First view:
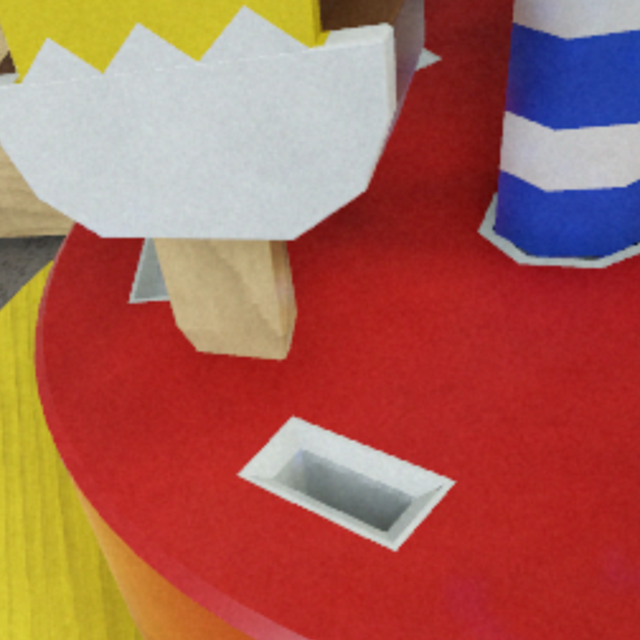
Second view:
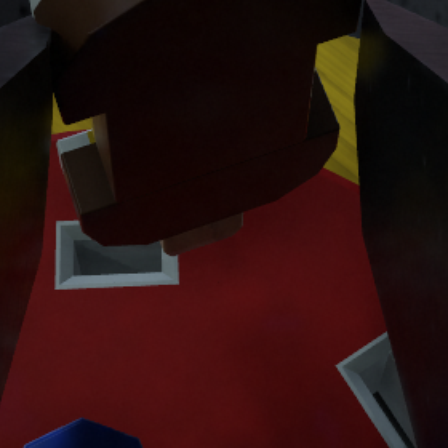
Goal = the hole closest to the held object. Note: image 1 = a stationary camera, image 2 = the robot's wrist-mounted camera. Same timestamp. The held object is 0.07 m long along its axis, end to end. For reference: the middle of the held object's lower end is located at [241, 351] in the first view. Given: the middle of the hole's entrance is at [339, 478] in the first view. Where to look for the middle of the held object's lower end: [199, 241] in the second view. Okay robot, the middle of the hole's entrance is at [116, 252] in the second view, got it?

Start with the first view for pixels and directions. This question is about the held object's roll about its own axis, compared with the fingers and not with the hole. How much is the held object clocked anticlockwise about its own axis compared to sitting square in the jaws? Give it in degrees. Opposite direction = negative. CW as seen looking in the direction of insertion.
+20

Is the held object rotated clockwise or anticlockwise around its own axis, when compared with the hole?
anticlockwise

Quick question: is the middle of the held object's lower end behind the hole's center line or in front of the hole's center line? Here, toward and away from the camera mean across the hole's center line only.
behind

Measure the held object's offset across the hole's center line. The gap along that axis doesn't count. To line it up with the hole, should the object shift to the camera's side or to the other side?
the camera's side

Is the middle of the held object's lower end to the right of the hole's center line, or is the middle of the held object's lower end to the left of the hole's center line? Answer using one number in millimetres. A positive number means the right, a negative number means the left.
-6.0

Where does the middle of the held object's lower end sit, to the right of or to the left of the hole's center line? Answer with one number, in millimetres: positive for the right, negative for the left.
-6.0
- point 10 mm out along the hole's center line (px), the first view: [332, 402]
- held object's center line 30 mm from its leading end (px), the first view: [172, 33]
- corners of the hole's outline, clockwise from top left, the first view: [296, 428], [433, 485], [389, 535], [255, 472]
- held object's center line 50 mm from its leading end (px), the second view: [198, 43]
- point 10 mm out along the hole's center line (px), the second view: [112, 223]
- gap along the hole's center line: 9.2 mm
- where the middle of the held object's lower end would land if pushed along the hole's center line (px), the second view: [200, 267]
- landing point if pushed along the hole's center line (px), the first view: [255, 419]

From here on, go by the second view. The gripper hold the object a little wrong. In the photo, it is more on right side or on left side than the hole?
Right side

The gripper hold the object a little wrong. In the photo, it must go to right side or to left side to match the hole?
Left side
